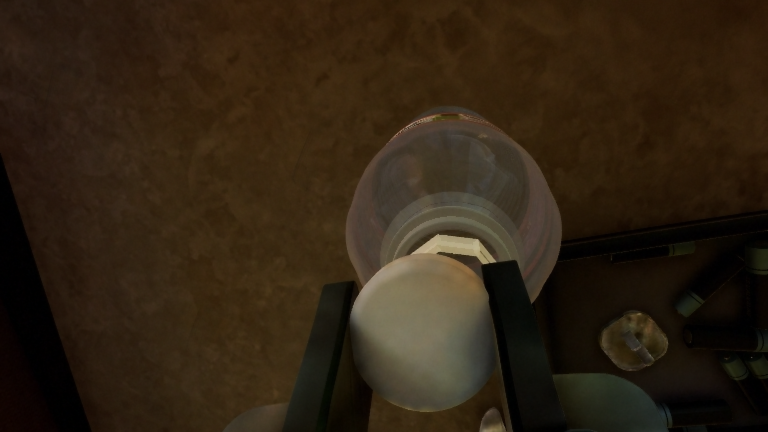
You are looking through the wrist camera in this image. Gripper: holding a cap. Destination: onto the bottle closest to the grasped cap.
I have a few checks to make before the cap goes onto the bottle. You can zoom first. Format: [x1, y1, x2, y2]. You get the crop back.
[330, 170, 560, 400]
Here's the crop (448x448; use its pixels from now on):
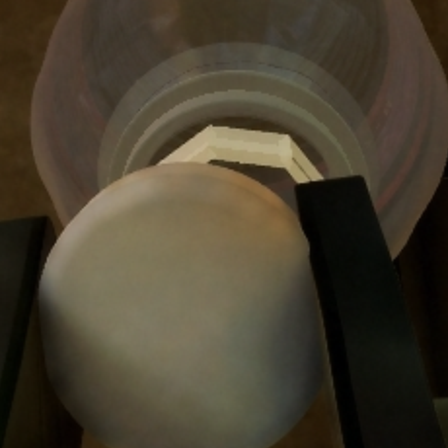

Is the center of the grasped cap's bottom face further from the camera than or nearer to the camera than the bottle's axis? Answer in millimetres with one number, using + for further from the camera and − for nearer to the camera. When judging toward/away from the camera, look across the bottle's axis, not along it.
3.0

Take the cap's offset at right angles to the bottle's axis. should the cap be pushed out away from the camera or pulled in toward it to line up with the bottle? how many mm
pulled in toward the camera, 3.0 mm

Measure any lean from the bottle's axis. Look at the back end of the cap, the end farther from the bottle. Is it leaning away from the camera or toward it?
Toward it

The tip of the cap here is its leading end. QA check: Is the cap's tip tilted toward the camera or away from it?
The tip is tilted 15° away from the camera.

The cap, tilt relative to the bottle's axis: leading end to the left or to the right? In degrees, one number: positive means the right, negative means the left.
1
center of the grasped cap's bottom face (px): (187,298)
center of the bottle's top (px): (237,243)
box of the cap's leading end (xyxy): [52, 162, 327, 434]
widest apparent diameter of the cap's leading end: 280 px
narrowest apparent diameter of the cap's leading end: 269 px
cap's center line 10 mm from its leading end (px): (181,324)
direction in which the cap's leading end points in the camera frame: [0.14, -0.01, 0.99]
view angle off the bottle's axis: 25°
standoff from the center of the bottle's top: 7.3 mm
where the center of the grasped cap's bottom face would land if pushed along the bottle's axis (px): (189,266)
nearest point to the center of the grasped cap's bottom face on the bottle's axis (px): (238,274)
